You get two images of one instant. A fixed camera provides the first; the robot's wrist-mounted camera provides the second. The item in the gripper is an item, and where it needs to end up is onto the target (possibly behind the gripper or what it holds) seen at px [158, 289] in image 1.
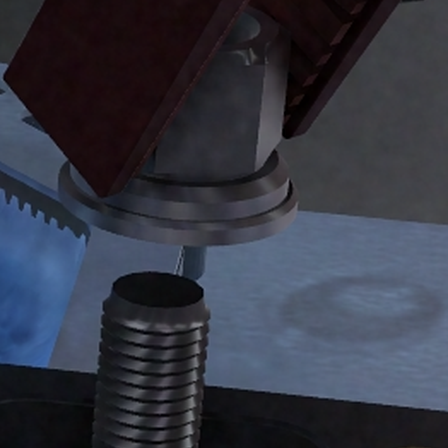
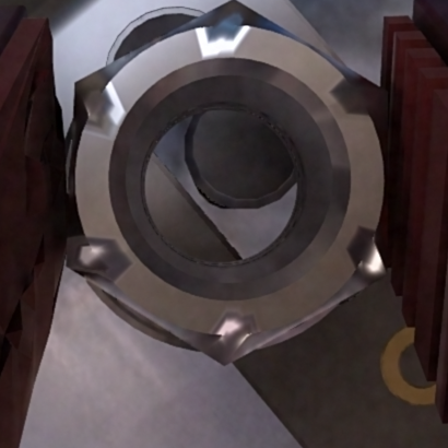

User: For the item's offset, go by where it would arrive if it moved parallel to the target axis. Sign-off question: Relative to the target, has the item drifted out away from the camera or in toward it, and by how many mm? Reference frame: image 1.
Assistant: In toward the camera, 5.7 mm
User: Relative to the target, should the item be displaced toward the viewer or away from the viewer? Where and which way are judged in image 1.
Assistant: Away from the viewer
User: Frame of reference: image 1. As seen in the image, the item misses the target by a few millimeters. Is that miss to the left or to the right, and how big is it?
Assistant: To the right, 1.5 mm
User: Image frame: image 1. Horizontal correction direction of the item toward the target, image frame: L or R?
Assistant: L
